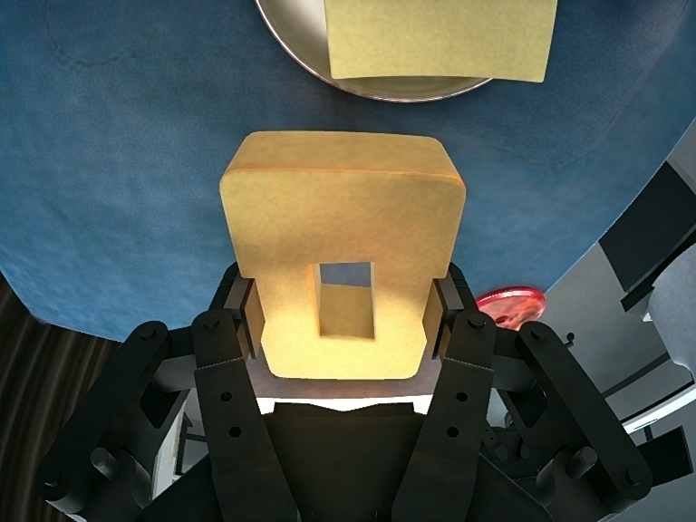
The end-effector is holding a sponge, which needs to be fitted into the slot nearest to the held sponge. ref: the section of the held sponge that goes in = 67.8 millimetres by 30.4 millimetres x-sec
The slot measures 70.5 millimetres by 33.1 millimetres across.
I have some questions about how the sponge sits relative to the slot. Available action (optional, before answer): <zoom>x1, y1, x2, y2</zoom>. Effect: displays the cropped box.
<zoom>210, 162, 570, 522</zoom>
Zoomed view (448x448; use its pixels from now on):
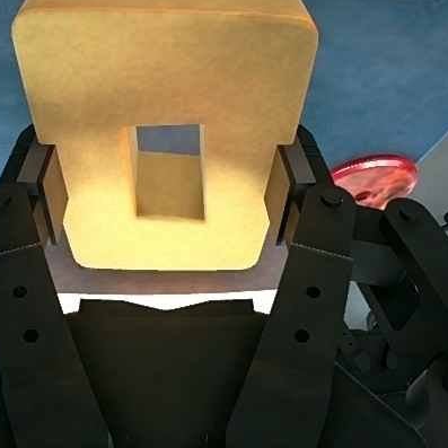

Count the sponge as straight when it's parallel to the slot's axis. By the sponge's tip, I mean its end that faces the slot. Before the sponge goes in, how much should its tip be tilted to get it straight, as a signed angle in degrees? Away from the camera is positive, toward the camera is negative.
+8°

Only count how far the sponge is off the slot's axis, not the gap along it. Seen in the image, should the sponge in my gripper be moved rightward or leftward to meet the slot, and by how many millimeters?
Rightward, 1.2 mm

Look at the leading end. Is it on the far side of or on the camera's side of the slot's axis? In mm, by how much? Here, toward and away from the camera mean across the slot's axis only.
4.7 mm to the camera's side

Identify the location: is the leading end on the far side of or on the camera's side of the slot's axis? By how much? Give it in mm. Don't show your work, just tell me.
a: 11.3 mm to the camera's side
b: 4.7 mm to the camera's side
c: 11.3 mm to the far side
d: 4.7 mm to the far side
b

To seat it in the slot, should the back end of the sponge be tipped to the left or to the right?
left

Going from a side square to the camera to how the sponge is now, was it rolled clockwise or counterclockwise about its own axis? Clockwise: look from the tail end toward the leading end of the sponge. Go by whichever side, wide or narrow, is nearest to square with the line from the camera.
Counterclockwise
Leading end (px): (164, 238)
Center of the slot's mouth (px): (166, 232)
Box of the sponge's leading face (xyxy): [81, 205, 247, 271]
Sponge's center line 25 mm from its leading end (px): (166, 198)
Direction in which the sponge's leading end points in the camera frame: [-0.04, 0.74, 0.67]
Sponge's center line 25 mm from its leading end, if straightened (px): (160, 206)
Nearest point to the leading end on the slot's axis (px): (166, 227)
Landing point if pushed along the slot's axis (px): (165, 243)
